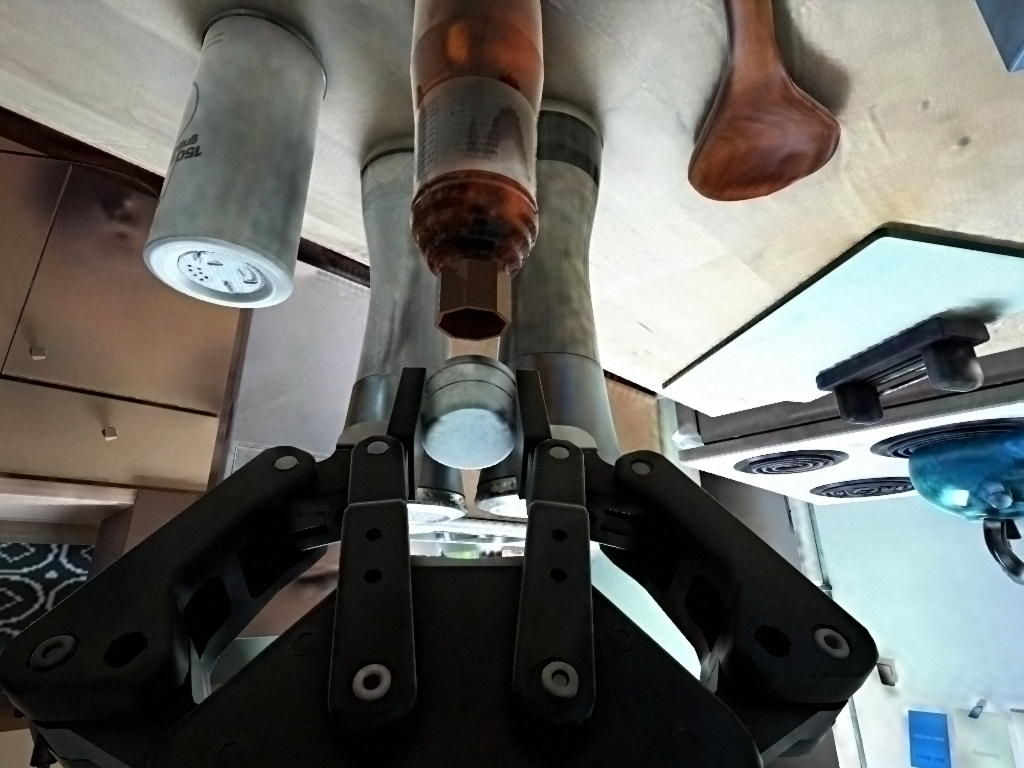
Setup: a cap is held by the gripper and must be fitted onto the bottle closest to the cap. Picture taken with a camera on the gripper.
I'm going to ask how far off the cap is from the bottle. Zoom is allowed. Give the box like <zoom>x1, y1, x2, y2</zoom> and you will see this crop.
<zoom>330, 250, 540, 460</zoom>
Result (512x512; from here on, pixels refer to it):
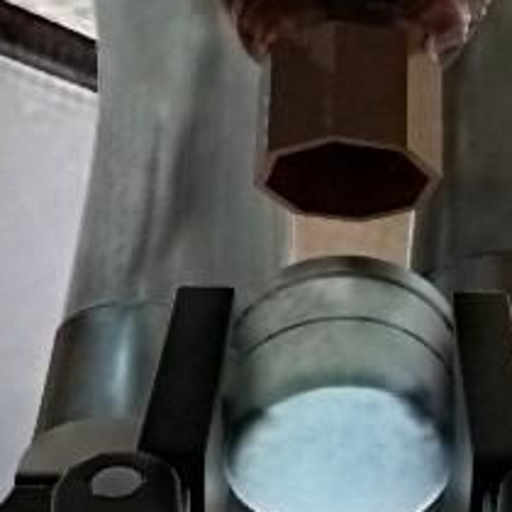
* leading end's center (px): (343, 343)
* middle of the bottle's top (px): (347, 182)
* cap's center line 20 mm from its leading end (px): (340, 461)
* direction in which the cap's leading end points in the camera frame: [-0.04, -0.67, 0.74]
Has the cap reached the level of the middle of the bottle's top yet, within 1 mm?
no
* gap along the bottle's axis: 21 mm
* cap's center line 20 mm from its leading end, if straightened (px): (339, 498)
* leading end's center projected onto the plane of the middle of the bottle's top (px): (346, 197)
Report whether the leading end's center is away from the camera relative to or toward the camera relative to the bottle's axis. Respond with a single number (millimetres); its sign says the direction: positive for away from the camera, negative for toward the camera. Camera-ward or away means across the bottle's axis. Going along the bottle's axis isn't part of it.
4
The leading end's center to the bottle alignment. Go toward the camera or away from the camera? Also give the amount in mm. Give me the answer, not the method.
toward, 4 mm
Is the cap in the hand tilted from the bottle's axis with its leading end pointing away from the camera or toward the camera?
away
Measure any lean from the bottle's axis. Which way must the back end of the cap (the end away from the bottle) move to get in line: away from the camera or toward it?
Away from the camera
